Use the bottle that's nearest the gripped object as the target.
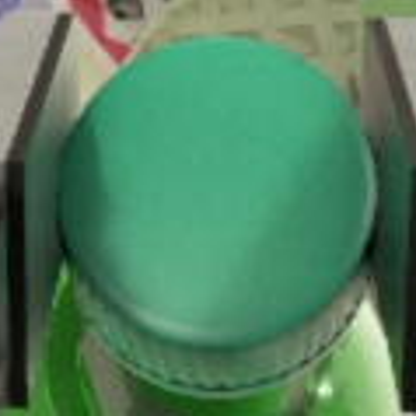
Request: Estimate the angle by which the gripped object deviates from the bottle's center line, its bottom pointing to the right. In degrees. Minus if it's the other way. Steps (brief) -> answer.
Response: Bottom at [221, 235]
10 mm back along its center line: [218, 202]
If it were straight, that would be at [244, 198]
The difference has a component of 25.2 px to the left
At about 10.12 px/mm, that's 25.2 / 10.12 = 2.5 mm
Its top leans asin(2.5 / 10) = 14° that way, so its bottom points to the right
=> 14
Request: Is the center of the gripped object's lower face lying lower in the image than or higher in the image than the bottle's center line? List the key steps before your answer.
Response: Bottom at [221, 235], bottle at [223, 314]
Gap along the axis ≈ 8.1 mm
Pushed straight on, it lands at [203, 262]
Its miss has a component of 49.9 px toward the top of the picture
Scale that way ≈ 9.51 px/mm
Offset = 49.9 / 9.51 = 5.2 mm
=> Higher
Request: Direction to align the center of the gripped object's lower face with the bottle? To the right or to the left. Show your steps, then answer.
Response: Bottom at [221, 235], bottle at [223, 314]
Gap along the axis ≈ 8.1 mm
Pushed straight on, it lands at [203, 262]
Its miss has a component of 20.3 px to the left
Scale that way ≈ 9.29 px/mm
Offset = 20.3 / 9.29 = 2.2 mm
=> Right
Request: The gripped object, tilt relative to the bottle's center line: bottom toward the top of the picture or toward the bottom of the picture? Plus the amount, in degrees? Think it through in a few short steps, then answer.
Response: Bottom at [221, 235]
10 mm back along its center line: [218, 202]
If it were straight, that would be at [244, 198]
The difference has a component of 4.6 px toward the bottom of the picture
At about 9.99 px/mm, that's 4.6 / 9.99 = 0.5 mm
Its top leans asin(0.5 / 10) = 3° that way, so its bottom points toward the top of the picture
=> 3° up
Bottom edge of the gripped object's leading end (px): [219, 398]
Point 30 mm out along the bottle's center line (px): [300, 207]
